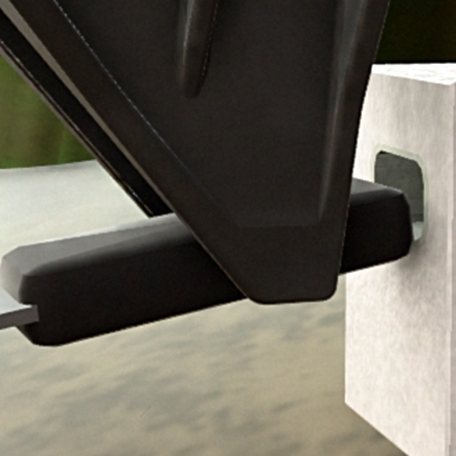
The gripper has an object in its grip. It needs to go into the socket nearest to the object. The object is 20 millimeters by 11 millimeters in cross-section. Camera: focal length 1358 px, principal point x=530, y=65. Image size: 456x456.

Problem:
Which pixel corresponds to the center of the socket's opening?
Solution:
x=397, y=193
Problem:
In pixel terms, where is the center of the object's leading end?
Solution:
x=391, y=213
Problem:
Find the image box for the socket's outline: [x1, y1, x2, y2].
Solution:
[373, 150, 424, 239]
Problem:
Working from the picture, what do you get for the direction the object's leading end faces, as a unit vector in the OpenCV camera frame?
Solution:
[0.84, -0.15, 0.53]
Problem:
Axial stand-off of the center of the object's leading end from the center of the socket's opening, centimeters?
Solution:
0.18 cm
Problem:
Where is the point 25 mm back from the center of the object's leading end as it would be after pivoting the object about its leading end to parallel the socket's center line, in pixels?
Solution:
x=228, y=223
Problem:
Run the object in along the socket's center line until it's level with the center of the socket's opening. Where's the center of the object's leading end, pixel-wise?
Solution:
x=401, y=212
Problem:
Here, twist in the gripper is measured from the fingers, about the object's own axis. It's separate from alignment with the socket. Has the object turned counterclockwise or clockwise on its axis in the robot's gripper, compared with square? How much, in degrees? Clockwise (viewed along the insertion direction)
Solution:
1° counterclockwise
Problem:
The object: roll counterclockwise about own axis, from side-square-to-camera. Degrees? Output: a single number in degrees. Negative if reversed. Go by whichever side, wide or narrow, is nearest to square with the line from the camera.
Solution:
-14
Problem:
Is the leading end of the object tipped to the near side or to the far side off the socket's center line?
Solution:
far side
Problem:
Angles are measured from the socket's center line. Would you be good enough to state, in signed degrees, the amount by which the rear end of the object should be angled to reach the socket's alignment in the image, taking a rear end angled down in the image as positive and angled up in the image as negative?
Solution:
-8°
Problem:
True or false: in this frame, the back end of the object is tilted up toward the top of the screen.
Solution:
False
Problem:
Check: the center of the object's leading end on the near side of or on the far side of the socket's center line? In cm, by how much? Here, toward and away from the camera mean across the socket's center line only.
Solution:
0.14 cm to the near side
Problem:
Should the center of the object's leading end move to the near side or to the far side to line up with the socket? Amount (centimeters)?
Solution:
0.14 cm to the far side
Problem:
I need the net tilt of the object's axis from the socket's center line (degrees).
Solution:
9
